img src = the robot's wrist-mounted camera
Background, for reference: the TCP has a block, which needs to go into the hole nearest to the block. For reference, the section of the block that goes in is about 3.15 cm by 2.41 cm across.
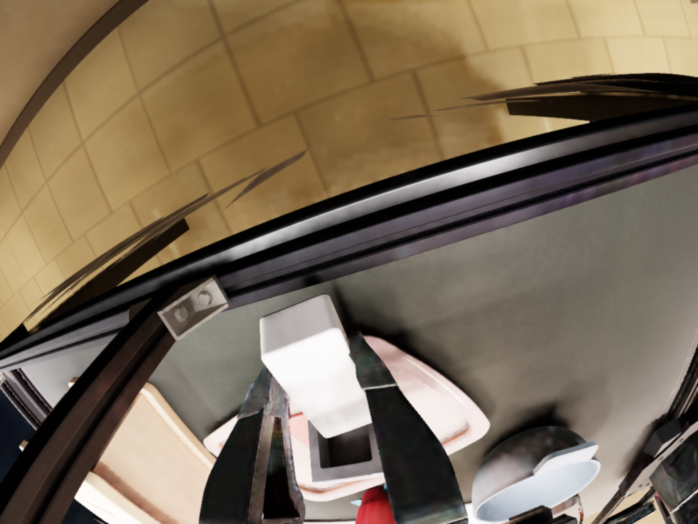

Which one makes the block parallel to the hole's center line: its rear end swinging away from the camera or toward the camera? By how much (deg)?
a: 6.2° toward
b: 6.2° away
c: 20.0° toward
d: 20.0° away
b
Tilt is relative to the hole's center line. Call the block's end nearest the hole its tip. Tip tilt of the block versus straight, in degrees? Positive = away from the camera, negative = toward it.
+6.2°
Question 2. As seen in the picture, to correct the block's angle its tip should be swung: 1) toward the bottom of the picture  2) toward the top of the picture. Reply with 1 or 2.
2
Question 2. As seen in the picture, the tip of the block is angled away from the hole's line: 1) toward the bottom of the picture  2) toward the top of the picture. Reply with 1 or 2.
1
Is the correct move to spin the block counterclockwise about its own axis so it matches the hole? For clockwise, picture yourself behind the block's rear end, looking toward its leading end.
no
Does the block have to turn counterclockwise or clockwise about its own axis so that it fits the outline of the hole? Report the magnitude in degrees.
clockwise, 13.6°
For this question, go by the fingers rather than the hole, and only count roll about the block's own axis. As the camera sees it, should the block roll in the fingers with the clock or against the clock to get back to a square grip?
with the clock
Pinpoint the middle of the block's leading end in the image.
[347, 412]
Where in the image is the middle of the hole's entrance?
[343, 443]
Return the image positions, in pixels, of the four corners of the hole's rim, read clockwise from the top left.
[317, 428], [366, 416], [372, 460], [320, 468]
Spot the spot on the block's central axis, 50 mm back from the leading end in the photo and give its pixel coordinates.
[315, 357]
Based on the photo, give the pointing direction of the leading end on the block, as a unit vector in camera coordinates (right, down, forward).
[0.28, 0.79, 0.54]
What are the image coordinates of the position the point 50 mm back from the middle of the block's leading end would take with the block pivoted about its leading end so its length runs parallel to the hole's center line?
[289, 387]
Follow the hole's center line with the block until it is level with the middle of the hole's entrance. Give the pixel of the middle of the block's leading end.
[354, 414]
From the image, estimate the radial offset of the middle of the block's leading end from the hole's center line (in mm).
17.9 mm
